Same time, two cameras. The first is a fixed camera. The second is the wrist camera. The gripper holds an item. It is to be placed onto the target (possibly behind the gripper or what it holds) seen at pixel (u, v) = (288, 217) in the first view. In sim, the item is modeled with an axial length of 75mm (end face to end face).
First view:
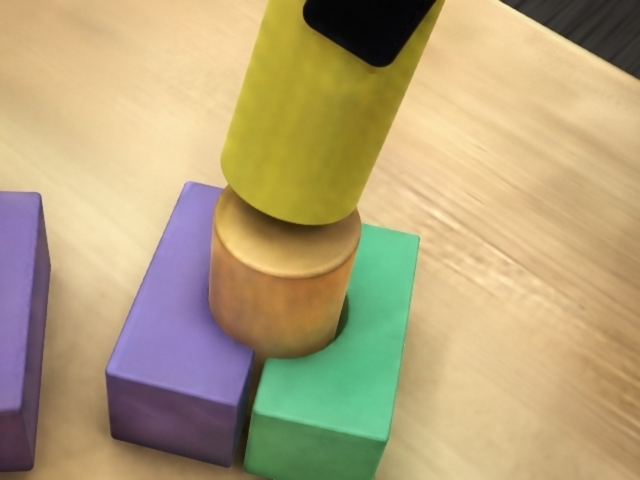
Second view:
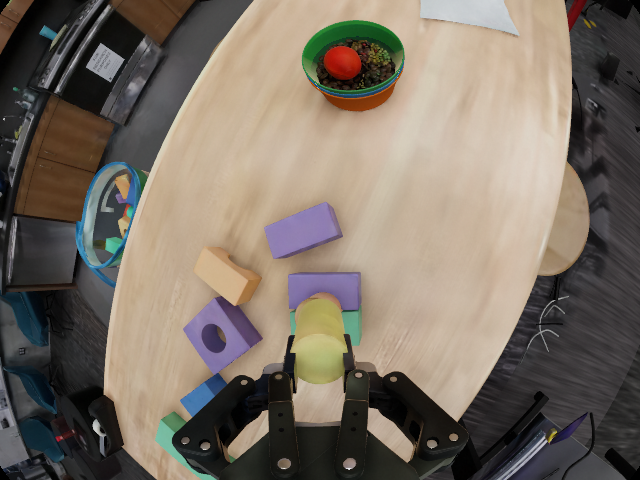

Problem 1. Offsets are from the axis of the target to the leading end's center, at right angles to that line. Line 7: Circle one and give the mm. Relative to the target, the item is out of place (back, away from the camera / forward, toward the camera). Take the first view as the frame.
Back, away from the camera, 7.8 mm
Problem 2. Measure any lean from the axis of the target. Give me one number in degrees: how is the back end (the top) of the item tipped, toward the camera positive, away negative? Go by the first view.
-11.0°
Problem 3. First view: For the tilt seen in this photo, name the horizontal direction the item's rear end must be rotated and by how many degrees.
Left, 9.7°
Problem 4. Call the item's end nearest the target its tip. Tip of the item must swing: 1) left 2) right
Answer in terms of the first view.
2
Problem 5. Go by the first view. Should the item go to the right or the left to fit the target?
It should go to the right.
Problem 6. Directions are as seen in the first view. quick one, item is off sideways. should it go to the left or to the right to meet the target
to the right
